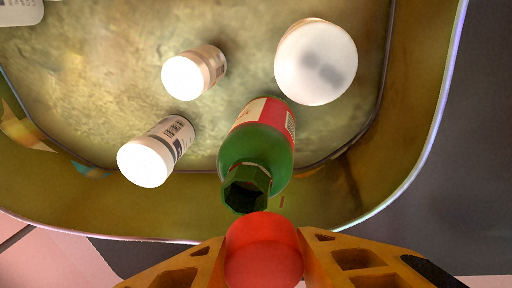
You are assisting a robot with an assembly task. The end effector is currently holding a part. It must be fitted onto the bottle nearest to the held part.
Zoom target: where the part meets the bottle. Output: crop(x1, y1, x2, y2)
crop(200, 138, 350, 288)
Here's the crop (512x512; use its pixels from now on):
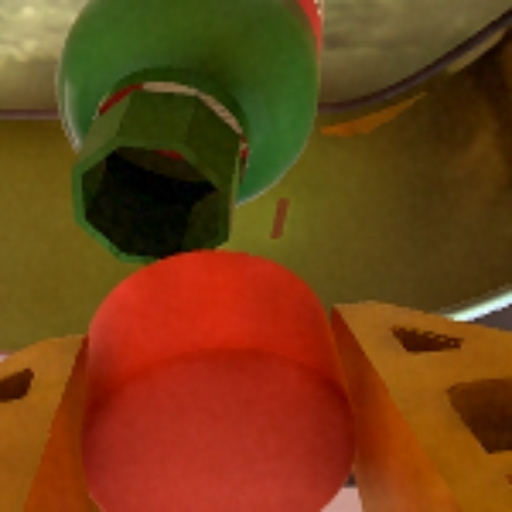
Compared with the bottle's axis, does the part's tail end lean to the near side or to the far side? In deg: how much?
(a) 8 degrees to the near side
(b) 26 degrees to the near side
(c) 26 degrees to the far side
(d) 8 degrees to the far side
a
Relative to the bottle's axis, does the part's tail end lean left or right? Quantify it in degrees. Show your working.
Leading end at (208, 347)
10 mm back along its center line: (216, 420)
If it were straight, that would be at (194, 426)
The difference has a component of 19.2 px right
At about 9.93 px/mm, that's 19.2 / 9.93 = 1.9 mm
Its tail end leans asin(1.9 / 10) = 11° that way, so its leading end points left
Answer: right, 11 degrees
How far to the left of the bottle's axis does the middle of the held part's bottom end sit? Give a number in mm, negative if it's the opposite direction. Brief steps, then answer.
Leading end at (208, 347), bottle at (149, 205)
Gap along the axis ≈ 16.7 mm
Pushed straight on, it lands at (227, 243)
Its miss has a component of 84.6 px right
Scale that way ≈ 7.79 px/mm
Offset = 84.6 / 7.79 = 10.9 mm
Answer: -10.9
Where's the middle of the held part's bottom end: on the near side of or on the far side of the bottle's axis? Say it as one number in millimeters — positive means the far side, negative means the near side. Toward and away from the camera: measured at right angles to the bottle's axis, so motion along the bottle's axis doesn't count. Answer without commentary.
2.9
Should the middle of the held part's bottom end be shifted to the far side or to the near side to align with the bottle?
near side
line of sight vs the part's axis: 44 degrees
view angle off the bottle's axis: 42 degrees
